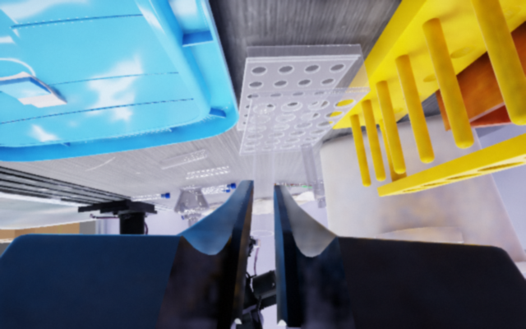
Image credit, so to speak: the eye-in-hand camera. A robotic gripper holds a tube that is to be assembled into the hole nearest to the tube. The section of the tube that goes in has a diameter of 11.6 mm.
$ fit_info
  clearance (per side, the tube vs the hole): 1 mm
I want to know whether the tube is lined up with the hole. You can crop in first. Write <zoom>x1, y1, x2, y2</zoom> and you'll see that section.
<zoom>210, 80, 310, 180</zoom>
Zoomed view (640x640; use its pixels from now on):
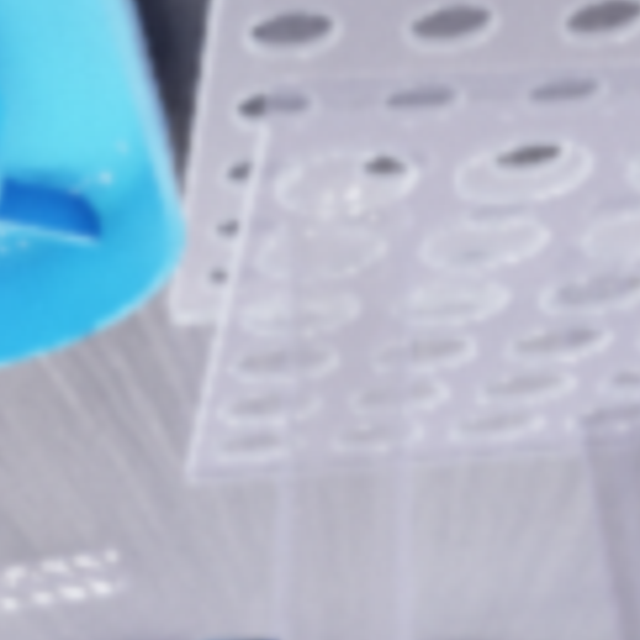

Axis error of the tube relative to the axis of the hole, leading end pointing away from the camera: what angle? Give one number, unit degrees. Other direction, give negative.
16

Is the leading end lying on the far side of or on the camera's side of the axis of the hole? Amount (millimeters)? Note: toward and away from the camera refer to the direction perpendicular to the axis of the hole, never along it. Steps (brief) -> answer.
Leading end at [352, 188], hole at [346, 184]
Gap along the axis ≈ 3.0 mm
Pushed straight in, it lands at [348, 159]
Its miss has a component of 24.6 px towards the camera
Scale that way ≈ 4.12 px/mm
Offset = 24.6 / 4.12 = 6.0 mm
=> Camera's side, 6.0 mm

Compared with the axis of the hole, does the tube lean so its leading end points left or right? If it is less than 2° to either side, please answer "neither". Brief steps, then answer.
Leading end at [352, 188]
30 mm back along its center line: [346, 450]
If it were straight, that would be at [391, 481]
The difference has a component of 40.6 px left
At about 10.88 px/mm, that's 40.6 / 10.88 = 3.7 mm
Its rear end leans asin(3.7 / 30) = 7° that way, so its leading end points right
=> Right
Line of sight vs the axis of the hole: 66°
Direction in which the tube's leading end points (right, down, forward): [0.02, -0.88, 0.47]
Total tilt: 17°
